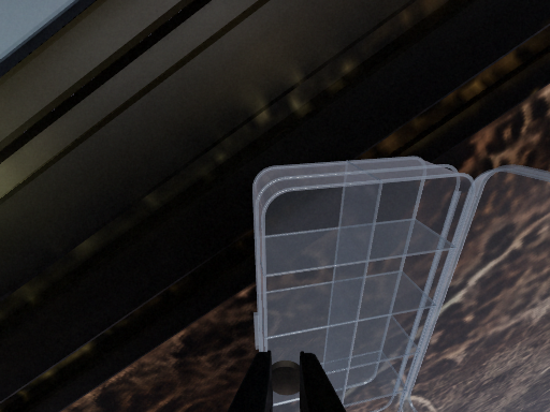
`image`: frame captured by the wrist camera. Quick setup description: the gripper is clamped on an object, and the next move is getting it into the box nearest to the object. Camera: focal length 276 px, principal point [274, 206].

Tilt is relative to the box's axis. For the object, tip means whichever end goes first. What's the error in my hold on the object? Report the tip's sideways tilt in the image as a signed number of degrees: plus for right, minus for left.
13°
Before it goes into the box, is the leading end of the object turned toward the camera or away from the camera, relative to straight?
away
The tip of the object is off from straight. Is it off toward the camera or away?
away
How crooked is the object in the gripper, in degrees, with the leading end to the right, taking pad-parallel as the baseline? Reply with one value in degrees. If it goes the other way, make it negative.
2
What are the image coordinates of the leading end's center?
[286, 371]
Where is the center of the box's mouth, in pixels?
[311, 354]
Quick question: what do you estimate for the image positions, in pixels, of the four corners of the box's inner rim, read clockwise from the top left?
[267, 338], [355, 321], [347, 368], [268, 386]
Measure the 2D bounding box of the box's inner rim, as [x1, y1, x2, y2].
[267, 321, 355, 386]
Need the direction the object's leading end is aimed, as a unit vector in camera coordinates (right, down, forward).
[0.05, -0.29, 0.96]
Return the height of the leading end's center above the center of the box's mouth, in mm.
2.2 mm
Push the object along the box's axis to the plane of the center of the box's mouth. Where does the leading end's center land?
[284, 365]
